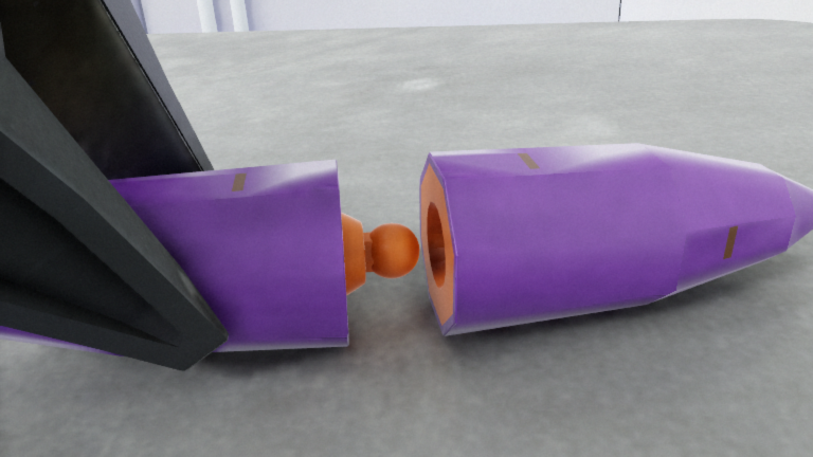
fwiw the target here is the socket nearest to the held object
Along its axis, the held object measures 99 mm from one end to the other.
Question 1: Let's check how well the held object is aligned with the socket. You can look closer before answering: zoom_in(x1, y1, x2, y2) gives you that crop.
zoom_in(240, 150, 480, 390)
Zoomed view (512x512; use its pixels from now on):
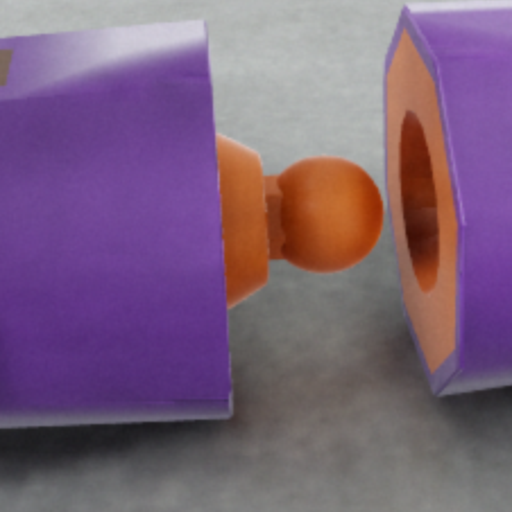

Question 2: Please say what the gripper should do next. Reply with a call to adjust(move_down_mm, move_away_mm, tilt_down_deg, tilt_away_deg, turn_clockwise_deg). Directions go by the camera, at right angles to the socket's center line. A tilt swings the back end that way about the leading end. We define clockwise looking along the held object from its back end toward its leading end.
adjust(-0.4, -0.2, 3, -2, 0)
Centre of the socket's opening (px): x=419, y=202
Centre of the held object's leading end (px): x=383, y=210
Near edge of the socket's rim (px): x=436, y=200
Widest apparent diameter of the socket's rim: 180 px
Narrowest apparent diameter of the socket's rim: 32 px
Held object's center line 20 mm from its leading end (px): x=164, y=224
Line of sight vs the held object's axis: 83°
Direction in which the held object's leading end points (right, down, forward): [0.99, -0.06, 0.10]
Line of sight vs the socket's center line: 80°
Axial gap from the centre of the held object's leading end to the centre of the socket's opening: 3 mm
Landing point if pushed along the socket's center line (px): x=419, y=206
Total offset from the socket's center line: 0 mm
